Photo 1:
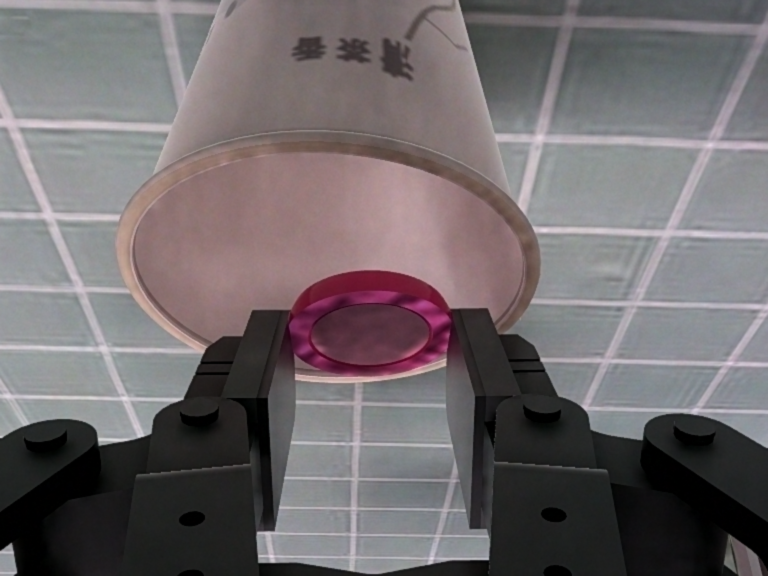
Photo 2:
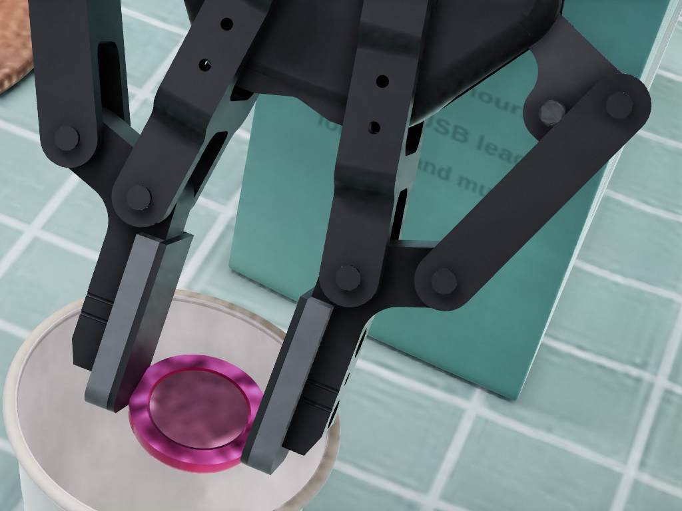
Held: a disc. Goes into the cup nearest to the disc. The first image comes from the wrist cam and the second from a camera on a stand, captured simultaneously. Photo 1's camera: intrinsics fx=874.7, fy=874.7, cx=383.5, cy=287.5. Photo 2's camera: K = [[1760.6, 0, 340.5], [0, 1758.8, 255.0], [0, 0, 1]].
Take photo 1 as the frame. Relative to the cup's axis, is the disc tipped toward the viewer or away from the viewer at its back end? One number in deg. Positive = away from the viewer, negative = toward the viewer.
1
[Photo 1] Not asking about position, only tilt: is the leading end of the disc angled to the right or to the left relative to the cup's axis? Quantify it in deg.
left, 1 degree
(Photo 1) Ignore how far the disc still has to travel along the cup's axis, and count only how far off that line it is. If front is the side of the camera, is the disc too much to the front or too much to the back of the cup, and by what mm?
Too much to the back, 5.3 mm.
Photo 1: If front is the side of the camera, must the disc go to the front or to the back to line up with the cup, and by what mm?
To the front, 5.3 mm.
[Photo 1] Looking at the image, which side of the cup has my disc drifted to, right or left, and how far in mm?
Right, 7.1 mm
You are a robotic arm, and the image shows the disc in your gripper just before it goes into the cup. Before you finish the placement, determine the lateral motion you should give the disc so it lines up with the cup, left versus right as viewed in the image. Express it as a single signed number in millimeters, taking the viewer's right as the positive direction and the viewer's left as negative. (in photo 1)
-7.1 mm
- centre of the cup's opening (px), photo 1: (331, 282)
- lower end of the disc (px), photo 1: (370, 309)
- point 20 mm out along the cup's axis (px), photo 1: (326, 381)
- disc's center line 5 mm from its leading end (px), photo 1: (370, 332)
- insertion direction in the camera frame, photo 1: [0.00, -0.81, 0.58]
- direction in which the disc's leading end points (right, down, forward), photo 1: [-0.02, -0.82, 0.57]
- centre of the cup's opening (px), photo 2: (175, 402)
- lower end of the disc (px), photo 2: (195, 425)
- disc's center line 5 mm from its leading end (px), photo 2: (198, 410)
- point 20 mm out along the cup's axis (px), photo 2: (185, 339)
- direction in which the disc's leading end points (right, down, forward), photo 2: [-0.18, 0.70, 0.69]
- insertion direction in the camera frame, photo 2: [-0.17, 0.71, 0.68]
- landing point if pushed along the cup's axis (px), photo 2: (194, 431)
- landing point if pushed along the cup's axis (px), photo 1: (370, 300)
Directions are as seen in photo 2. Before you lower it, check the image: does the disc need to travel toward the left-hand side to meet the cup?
Yes
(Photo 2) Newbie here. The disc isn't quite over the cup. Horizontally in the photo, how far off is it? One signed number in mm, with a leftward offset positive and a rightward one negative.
-5.2 mm
